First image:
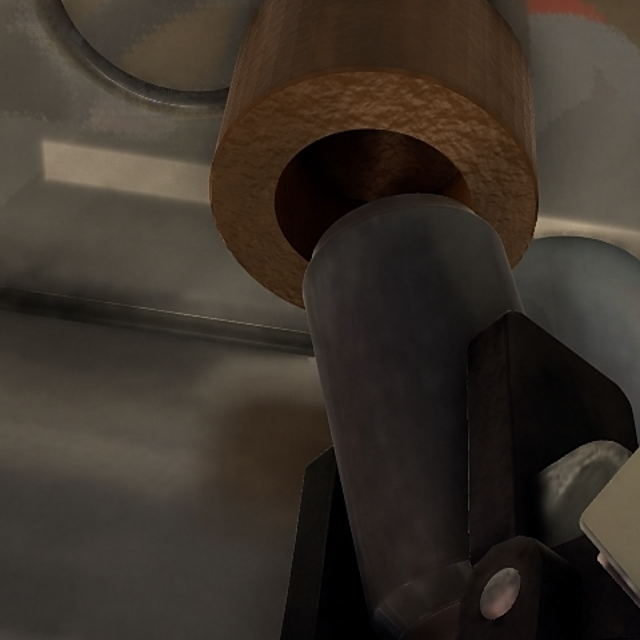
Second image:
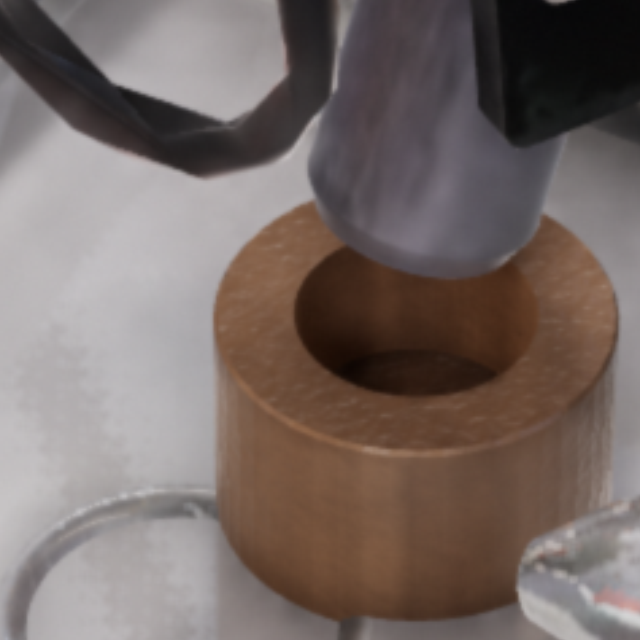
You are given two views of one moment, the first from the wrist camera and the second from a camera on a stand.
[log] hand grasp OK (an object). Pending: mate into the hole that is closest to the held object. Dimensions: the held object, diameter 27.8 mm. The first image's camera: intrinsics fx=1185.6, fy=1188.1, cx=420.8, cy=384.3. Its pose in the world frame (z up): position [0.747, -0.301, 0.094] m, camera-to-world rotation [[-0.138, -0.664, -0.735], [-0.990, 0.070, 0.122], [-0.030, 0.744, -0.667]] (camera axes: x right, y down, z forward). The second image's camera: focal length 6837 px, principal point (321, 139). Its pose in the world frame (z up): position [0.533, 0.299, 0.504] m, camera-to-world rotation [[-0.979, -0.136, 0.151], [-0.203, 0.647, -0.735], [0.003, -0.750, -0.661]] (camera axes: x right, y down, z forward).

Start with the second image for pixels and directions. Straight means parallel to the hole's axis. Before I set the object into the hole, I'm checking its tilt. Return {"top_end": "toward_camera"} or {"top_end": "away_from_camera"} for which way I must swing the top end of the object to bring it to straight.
{"top_end": "toward_camera"}
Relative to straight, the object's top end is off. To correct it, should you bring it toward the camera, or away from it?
toward
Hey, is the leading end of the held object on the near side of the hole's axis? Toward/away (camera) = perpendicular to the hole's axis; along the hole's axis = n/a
no
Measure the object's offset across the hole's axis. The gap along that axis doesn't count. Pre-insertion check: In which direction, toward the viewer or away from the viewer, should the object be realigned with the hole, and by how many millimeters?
Toward the viewer, 4.3 mm
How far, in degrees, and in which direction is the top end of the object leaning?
14° to the right
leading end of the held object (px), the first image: (397, 251)
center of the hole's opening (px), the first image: (373, 211)
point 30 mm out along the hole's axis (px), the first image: (360, 364)
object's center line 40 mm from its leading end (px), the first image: (466, 512)
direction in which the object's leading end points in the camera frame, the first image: [-0.21, -0.83, 0.51]
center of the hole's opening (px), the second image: (416, 312)
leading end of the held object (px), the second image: (413, 220)
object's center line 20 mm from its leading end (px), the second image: (458, 77)
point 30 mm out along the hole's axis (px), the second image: (419, 119)
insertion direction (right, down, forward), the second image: [0.00, 0.75, 0.66]
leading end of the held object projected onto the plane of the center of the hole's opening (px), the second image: (412, 287)
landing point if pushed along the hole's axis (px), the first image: (401, 201)
